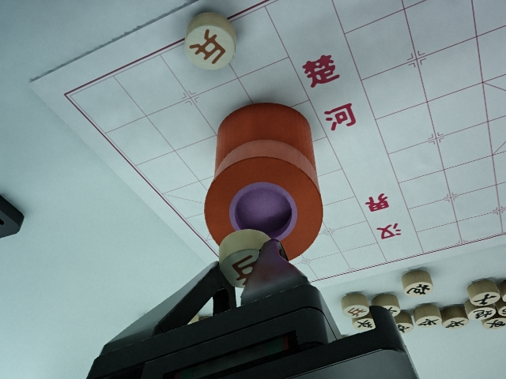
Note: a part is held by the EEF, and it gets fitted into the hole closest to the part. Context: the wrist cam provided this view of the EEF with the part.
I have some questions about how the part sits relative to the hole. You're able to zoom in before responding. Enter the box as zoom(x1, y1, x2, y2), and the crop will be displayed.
zoom(170, 160, 340, 330)
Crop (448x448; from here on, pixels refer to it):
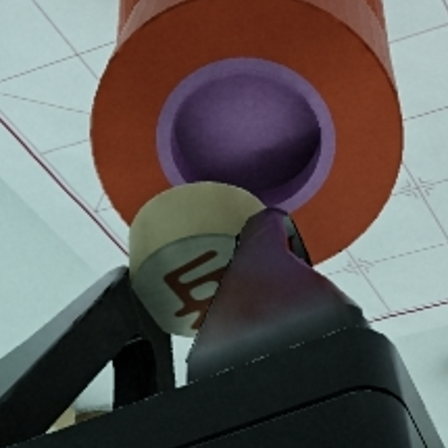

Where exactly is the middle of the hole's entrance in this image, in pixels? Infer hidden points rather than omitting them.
[245, 142]

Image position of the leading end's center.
[201, 233]

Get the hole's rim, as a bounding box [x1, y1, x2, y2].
[170, 71, 321, 210]

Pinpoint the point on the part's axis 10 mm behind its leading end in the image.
[205, 277]

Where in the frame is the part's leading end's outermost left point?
[127, 232]

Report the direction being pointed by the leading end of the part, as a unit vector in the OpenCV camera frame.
[-0.09, -0.61, 0.79]

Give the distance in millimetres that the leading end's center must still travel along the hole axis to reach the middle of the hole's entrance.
21.0 mm

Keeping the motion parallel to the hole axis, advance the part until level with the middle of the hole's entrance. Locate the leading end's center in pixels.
[210, 180]

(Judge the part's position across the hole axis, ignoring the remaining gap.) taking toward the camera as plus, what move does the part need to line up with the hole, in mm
+8.6 mm

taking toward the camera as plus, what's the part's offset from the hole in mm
-8.6 mm

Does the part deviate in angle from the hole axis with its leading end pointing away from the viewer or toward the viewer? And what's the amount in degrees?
toward, 16°

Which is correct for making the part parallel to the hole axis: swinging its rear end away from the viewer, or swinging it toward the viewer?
toward

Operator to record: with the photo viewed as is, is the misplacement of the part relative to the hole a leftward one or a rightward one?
Leftward

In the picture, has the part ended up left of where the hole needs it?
Yes
